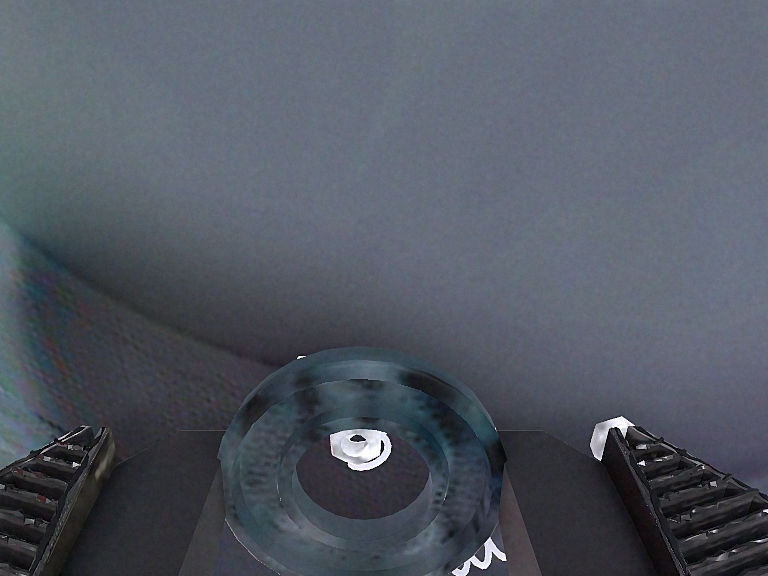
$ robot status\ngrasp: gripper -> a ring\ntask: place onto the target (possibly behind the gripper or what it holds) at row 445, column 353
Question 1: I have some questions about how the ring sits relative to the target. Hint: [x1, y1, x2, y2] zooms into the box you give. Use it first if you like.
[150, 146, 580, 576]
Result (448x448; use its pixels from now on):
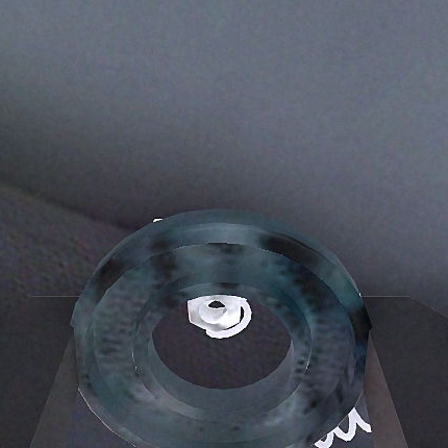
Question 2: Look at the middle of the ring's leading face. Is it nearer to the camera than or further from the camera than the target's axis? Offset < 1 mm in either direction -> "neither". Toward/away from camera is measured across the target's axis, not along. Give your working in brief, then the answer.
Leading end at [221, 335], target at [211, 312]
Gap along the axis ≈ 8.1 mm
Pushed straight on, it lands at [226, 304]
Its miss has a component of 9.9 px nearer to the camera
Scale that way ≈ 4.65 px/mm
Offset = 9.9 / 4.65 = 2.1 mm
Answer: nearer
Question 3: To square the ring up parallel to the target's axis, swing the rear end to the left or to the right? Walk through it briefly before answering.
Leading end at [221, 335]
10 mm back along its center line: [220, 378]
If it were straight, that would be at [215, 378]
The difference has a component of 4.3 px to the right
At about 6.67 px/mm, that's 4.3 / 6.67 = 0.6 mm
Its rear end leans asin(0.6 / 10) = 3° that way, so its leading end points to the left
Answer: left
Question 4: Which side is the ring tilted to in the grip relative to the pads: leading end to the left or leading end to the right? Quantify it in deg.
1 deg right
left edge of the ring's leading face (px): [77, 317]
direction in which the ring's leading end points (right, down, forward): [0.00, -0.39, 0.92]
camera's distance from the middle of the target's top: 11.9 cm
